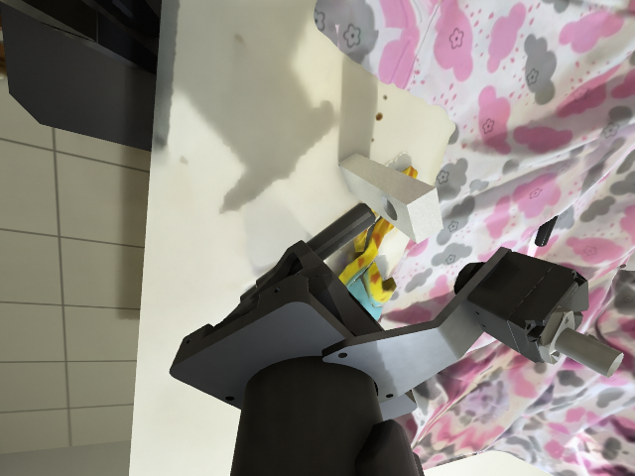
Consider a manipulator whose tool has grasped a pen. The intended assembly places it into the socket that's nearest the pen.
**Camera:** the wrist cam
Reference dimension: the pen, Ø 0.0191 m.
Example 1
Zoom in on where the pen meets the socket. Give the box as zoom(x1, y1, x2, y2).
zoom(290, 160, 430, 300)
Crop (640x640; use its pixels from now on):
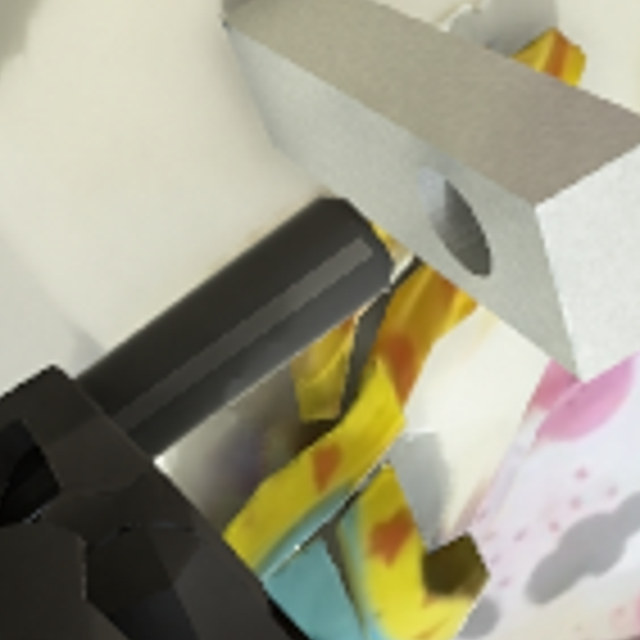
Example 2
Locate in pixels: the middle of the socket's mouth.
(453, 223)
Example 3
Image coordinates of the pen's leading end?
(368, 230)
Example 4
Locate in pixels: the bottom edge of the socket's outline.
(486, 277)
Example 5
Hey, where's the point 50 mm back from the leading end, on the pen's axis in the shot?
(122, 412)
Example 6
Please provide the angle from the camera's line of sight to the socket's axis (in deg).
71°
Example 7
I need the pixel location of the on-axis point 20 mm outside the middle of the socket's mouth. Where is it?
(348, 285)
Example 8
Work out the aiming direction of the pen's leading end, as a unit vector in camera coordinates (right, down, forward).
[0.80, -0.60, -0.11]
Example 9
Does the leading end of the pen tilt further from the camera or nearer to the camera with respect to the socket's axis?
Nearer
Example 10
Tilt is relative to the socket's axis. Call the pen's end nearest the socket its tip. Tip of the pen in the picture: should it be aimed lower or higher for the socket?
lower
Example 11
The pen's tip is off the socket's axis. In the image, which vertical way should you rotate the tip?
Down
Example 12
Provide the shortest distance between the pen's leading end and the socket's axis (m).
0.0060 m
